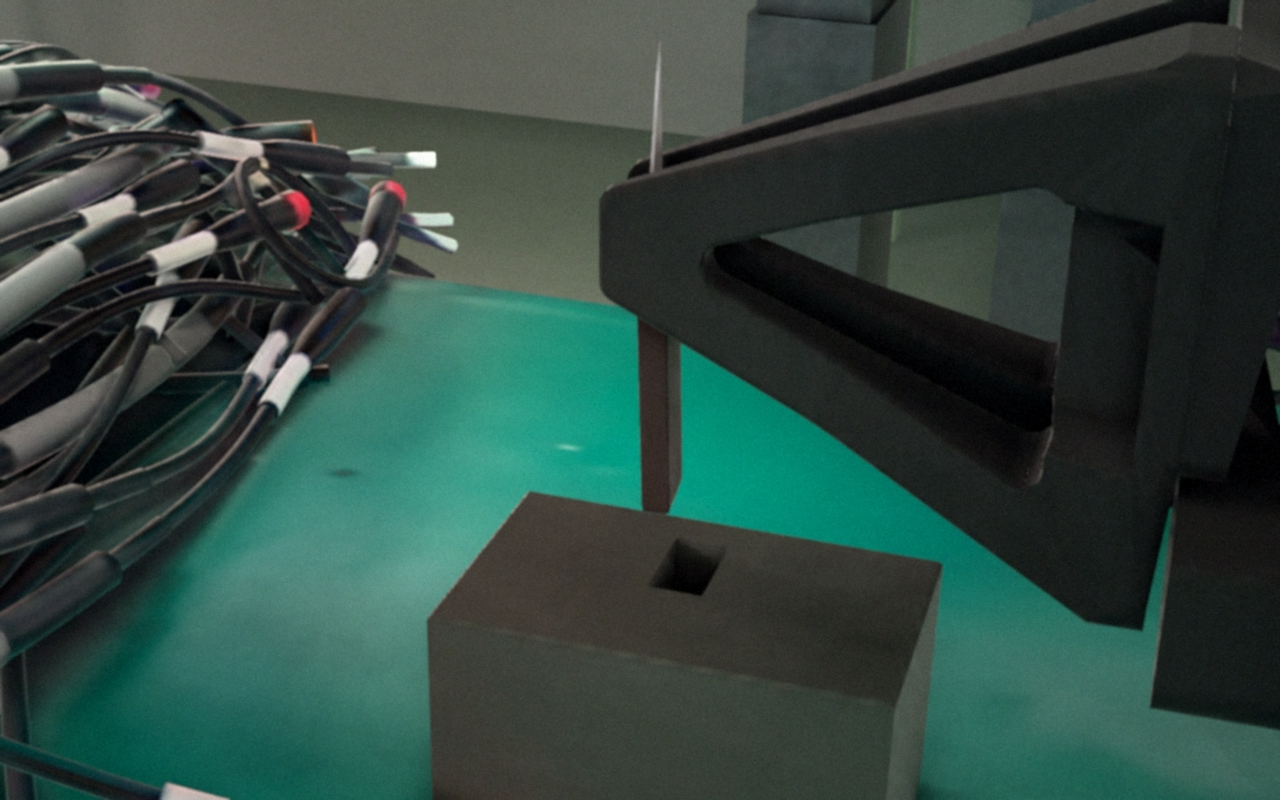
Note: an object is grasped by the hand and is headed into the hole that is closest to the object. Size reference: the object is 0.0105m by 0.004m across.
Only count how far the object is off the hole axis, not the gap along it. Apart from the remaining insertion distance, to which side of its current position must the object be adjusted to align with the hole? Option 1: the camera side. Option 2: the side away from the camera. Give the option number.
1

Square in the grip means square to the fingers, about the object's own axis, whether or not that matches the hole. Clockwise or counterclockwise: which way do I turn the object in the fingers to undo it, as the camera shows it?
clockwise

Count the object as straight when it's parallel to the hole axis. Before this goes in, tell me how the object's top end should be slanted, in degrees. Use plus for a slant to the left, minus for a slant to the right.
-3°

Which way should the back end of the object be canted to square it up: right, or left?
It should be canted right.

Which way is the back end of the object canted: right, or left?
It's canted left.

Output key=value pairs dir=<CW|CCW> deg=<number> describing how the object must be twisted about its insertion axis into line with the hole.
dir=CW deg=6

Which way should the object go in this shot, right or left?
It should go right.
